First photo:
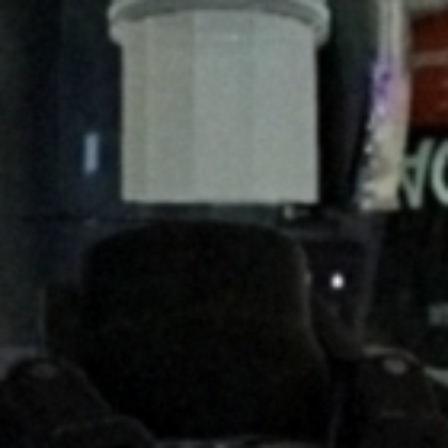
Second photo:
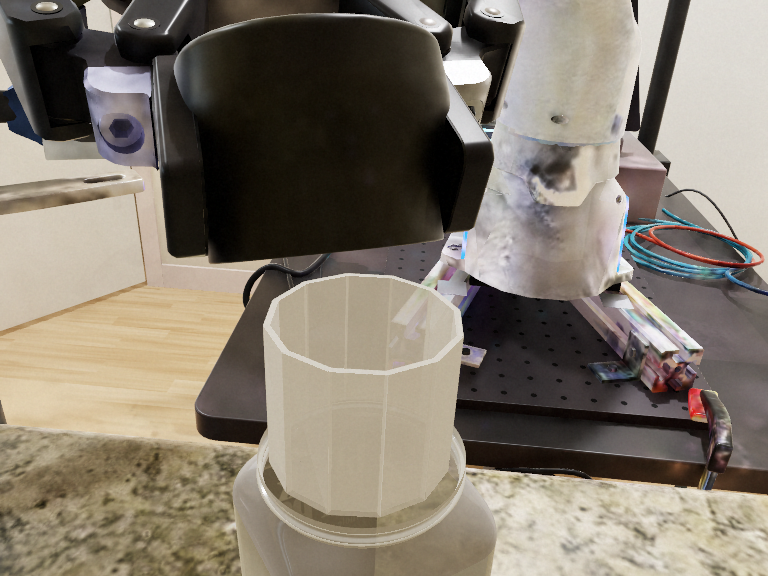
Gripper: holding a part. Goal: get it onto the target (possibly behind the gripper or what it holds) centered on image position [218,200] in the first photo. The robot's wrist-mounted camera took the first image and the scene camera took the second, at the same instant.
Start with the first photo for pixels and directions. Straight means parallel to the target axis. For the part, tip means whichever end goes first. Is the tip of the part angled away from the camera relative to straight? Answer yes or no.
yes
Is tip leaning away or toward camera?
away
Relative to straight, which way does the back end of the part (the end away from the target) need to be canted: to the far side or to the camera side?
Far side
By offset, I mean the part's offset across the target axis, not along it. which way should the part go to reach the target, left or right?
right
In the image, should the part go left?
No
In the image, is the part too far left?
Yes
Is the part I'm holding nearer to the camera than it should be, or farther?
It's nearer than it should be.
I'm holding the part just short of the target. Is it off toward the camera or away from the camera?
It's off toward the camera.
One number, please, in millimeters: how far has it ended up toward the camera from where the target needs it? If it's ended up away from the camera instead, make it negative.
+6.2 mm
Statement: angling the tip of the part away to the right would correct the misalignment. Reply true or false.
true
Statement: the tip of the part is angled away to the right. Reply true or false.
false
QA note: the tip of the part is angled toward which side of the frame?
Left
